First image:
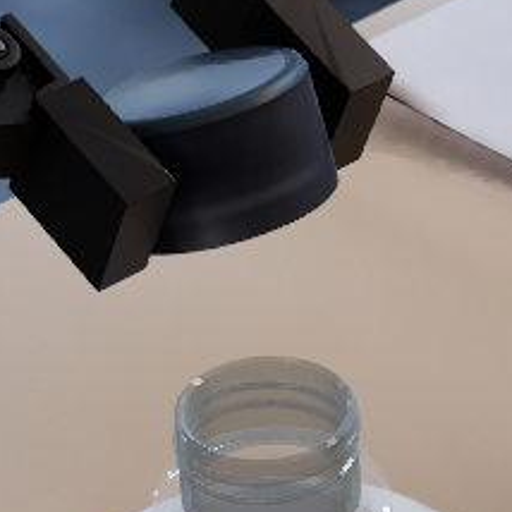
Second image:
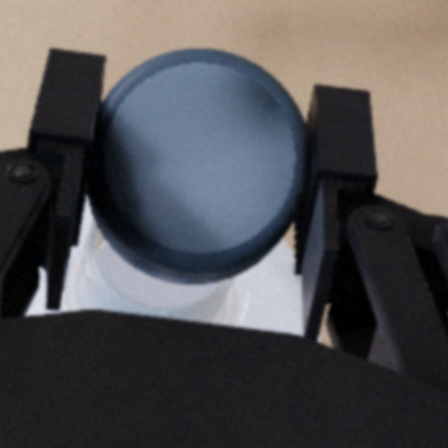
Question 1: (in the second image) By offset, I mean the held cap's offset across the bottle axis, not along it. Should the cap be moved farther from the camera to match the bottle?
Yes

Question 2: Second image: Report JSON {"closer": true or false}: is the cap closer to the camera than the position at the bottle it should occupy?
{"closer": true}

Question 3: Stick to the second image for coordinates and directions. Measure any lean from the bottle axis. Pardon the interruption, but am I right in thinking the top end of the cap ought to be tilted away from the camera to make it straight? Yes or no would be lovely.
Yes

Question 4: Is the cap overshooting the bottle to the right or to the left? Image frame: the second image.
right
